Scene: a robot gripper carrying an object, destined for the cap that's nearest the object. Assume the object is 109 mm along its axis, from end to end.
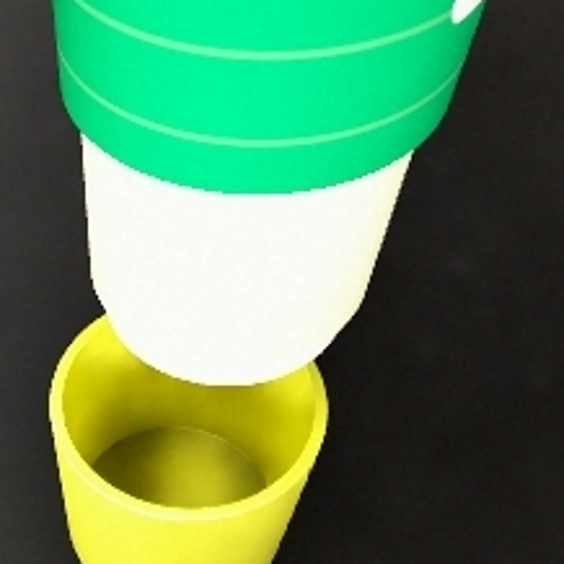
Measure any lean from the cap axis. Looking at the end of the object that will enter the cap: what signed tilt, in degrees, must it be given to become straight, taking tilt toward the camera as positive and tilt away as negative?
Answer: -2°
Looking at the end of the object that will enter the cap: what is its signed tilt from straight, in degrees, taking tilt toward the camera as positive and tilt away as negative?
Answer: 2°
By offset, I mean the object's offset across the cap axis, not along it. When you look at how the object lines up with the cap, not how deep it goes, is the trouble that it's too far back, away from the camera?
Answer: Yes
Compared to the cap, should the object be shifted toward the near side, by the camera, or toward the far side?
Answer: Toward the near side, 7.1 mm.
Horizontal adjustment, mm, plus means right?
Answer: -2.3 mm
